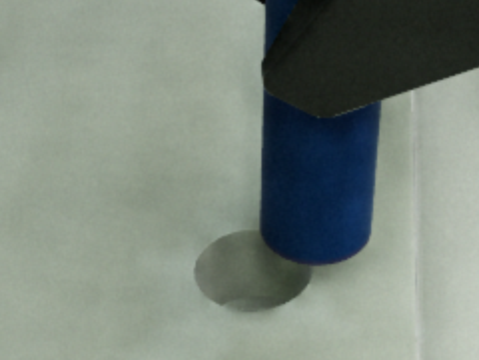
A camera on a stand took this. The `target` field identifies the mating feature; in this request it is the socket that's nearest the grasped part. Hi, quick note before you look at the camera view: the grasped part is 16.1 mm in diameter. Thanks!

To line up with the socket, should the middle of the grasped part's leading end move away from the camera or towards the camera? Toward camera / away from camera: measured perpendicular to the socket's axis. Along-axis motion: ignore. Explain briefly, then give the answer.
Leading end at [315, 229], socket at [253, 268]
Gap along the axis ≈ 4.5 mm
Pushed straight in, it lands at [316, 251]
Its miss has a component of 14.0 px away from the camera
Scale that way ≈ 4.74 px/mm
Offset = 14.0 / 4.74 = 3.0 mm
Answer: Towards
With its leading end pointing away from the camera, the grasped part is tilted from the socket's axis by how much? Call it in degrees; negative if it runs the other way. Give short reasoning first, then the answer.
If it were straight, the grasped part would be seen about 48° from end-on
It's seen about 47° from end-on
Its upper end leans 48 - 47 = 1° towards the camera, so its leading end points away from the camera
Answer: 1
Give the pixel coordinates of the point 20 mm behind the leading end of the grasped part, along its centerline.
[321, 121]
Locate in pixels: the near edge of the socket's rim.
[253, 310]
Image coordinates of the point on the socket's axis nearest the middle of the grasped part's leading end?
[252, 245]
